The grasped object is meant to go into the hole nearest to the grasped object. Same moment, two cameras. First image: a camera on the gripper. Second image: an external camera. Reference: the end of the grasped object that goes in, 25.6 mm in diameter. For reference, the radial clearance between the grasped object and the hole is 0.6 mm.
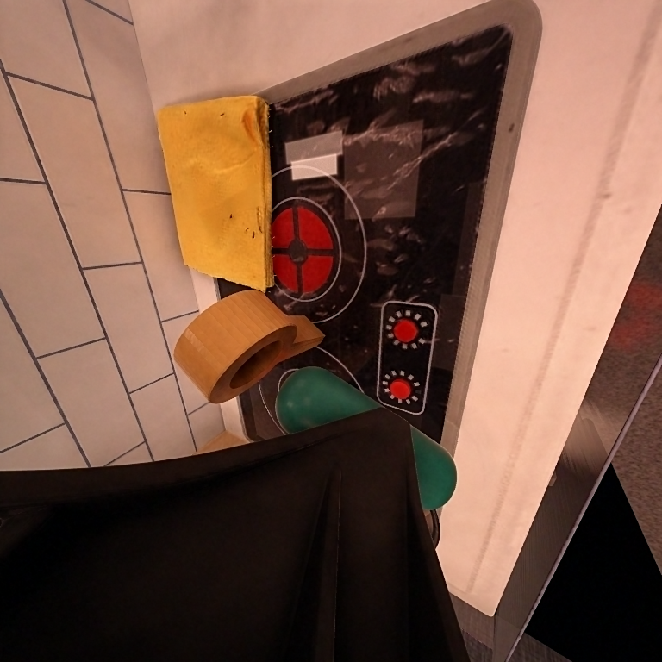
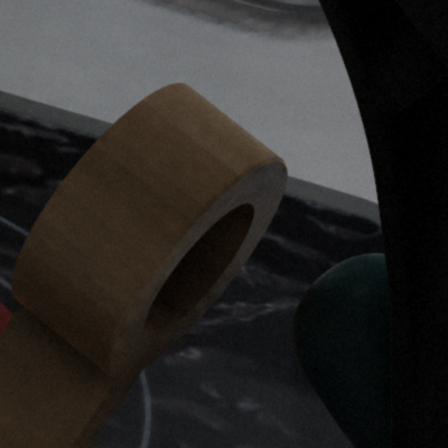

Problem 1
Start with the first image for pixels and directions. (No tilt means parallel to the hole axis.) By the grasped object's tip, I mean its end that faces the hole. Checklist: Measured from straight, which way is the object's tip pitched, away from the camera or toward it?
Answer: The tip is pitched 10.6° toward the camera.
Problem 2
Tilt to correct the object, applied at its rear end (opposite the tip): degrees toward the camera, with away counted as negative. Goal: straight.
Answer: 10.6°
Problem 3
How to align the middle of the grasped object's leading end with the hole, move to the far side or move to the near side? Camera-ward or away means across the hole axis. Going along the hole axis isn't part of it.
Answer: Far side
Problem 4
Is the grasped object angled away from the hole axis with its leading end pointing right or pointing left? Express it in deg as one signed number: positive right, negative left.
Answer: -14.1
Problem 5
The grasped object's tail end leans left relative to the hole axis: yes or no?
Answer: No
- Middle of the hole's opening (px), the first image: (258, 364)
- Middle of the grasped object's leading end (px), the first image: (282, 384)
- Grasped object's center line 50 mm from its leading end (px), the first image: (399, 457)
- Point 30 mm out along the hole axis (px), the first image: (309, 419)
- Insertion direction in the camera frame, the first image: [-0.71, -0.68, 0.18]
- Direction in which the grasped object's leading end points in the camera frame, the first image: [-0.84, -0.55, -0.06]
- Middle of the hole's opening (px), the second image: (199, 270)
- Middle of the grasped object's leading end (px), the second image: (325, 272)
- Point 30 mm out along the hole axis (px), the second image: (344, 386)
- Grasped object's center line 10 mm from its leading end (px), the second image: (363, 322)
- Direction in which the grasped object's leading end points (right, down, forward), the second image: [-0.61, -0.79, 0.08]
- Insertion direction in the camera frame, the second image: [-0.74, -0.60, 0.29]
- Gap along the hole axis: 15.1 mm
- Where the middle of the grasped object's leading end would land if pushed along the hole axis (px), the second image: (252, 215)
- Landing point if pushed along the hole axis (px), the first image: (254, 354)
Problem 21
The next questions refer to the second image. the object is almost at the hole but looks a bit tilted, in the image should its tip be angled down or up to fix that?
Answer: its tip should be angled down.
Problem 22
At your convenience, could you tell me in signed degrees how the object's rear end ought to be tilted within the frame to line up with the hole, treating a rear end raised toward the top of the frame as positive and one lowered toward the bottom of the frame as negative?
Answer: +13.4°
